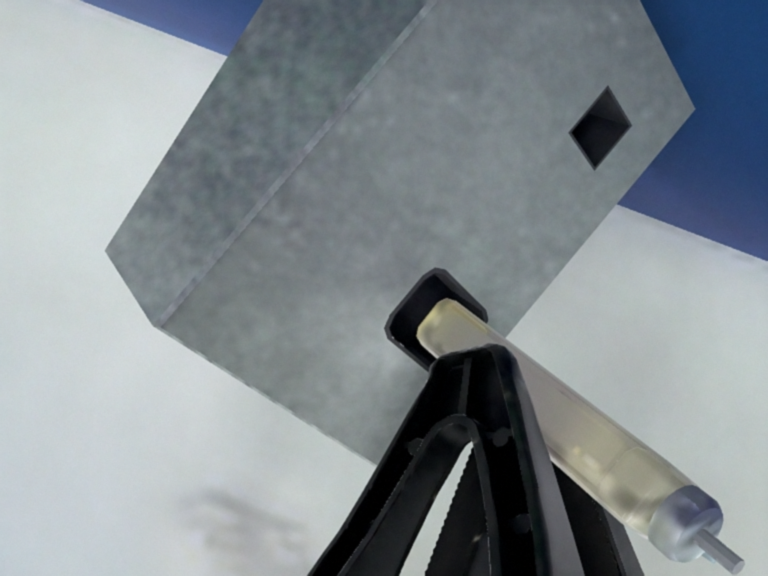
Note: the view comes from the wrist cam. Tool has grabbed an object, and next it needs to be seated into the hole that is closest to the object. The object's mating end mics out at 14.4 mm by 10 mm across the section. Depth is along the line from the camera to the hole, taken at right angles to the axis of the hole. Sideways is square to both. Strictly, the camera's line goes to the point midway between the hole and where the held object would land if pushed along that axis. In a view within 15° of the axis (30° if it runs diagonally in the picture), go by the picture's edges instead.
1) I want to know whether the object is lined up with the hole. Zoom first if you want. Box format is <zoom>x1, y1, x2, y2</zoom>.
<zoom>270, 170, 670, 570</zoom>
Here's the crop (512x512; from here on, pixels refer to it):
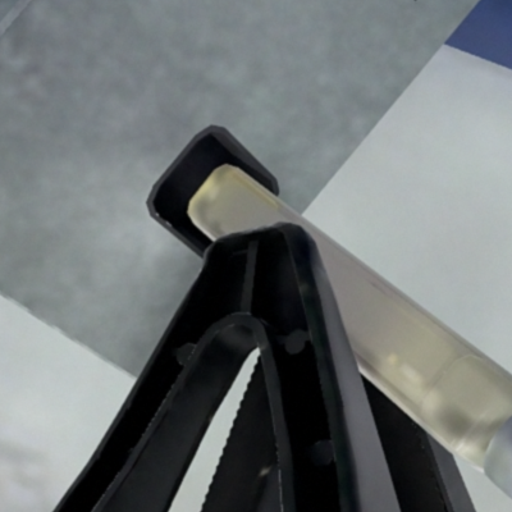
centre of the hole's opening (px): x=215, y=197
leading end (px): x=226, y=203
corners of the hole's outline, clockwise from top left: x=212, y=122, x=281, y=190, x=218, y=265, x=144, y=204
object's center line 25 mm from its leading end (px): x=333, y=290
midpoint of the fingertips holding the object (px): x=300, y=260
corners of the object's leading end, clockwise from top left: x=218, y=155, x=273, y=199, x=234, y=248, x=177, y=207
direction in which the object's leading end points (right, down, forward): [-0.47, -0.40, 0.79]
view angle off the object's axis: 44°
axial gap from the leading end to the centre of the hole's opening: 2.8 mm
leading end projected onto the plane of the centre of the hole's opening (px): x=216, y=195
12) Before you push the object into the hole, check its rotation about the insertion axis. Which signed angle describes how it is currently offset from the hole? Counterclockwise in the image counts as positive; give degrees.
+4°
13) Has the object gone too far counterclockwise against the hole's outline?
Yes
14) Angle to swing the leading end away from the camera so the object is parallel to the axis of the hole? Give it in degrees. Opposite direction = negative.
-1
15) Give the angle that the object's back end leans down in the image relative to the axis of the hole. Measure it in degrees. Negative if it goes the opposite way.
1
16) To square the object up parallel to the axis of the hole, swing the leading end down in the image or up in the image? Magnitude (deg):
1° down
